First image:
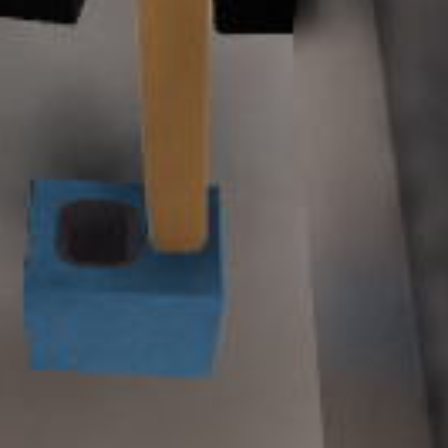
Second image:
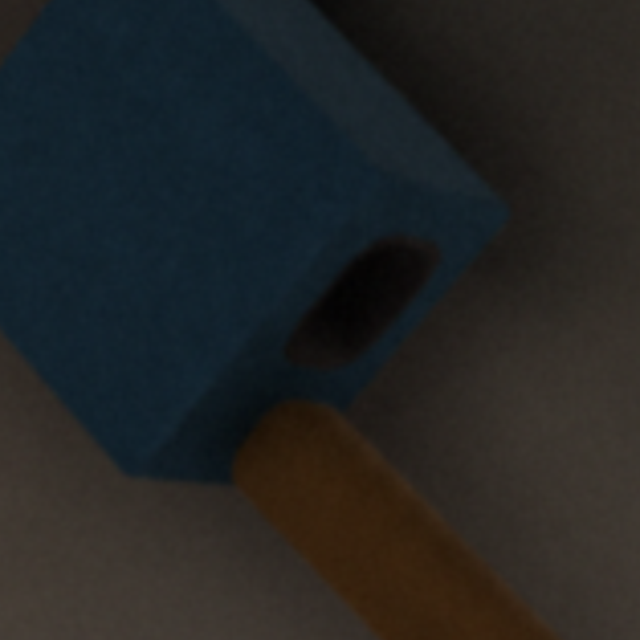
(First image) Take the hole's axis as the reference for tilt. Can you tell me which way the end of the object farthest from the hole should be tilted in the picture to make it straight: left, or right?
Right
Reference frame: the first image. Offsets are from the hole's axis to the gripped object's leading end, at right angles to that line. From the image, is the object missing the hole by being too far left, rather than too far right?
No
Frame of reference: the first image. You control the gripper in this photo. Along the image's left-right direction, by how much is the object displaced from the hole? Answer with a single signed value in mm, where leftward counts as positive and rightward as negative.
-9.7 mm
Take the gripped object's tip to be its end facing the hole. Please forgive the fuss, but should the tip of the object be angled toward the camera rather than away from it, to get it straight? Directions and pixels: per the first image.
Yes
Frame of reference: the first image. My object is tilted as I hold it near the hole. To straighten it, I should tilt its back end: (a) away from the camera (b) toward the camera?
a
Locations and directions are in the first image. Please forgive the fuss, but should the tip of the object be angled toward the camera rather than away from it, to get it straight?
Yes
